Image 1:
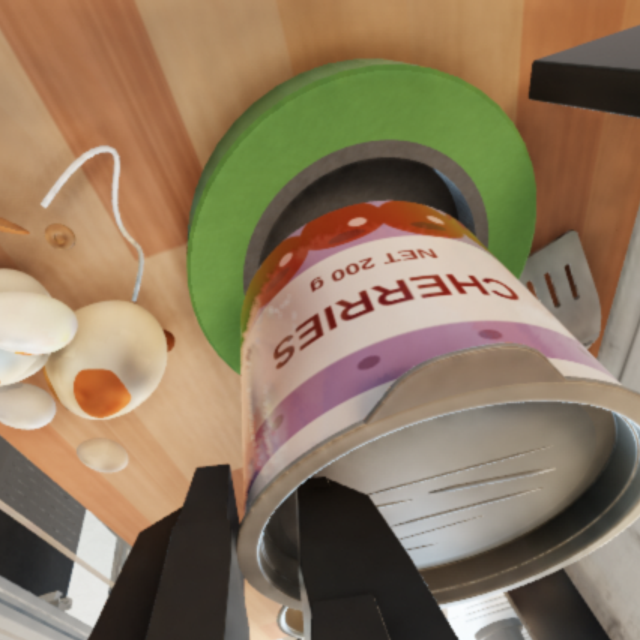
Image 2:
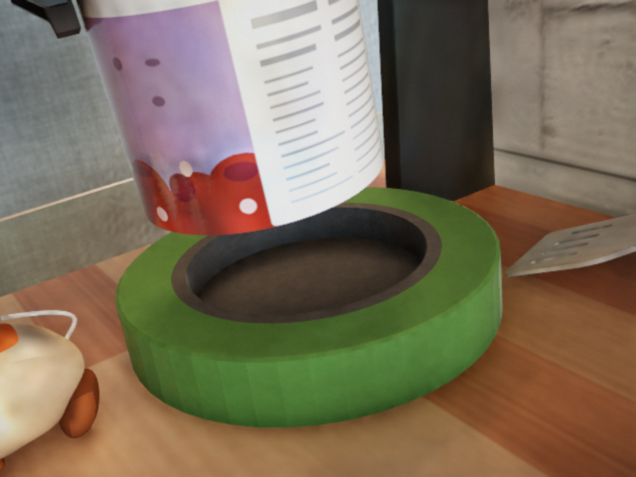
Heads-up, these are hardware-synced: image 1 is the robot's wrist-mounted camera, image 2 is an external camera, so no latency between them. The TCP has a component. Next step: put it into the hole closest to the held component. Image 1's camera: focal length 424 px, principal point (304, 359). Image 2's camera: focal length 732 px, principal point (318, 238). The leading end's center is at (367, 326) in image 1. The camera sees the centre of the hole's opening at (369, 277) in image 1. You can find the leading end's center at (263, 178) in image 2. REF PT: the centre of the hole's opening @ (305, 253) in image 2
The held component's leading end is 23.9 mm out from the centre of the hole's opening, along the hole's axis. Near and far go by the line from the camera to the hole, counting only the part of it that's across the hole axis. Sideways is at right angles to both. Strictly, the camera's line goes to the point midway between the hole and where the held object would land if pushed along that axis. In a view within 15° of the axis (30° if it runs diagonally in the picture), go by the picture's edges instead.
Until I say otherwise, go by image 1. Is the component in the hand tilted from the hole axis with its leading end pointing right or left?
Right

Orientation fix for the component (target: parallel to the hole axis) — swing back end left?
No
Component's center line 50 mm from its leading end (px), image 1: (440, 510)
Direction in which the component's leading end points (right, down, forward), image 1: [-0.12, -0.65, 0.75]
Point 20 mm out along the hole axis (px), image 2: (295, 184)
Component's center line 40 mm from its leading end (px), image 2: (225, 21)
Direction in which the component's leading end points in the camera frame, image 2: [0.19, 0.88, 0.44]
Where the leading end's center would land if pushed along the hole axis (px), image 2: (277, 261)
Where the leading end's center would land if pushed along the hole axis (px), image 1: (342, 280)
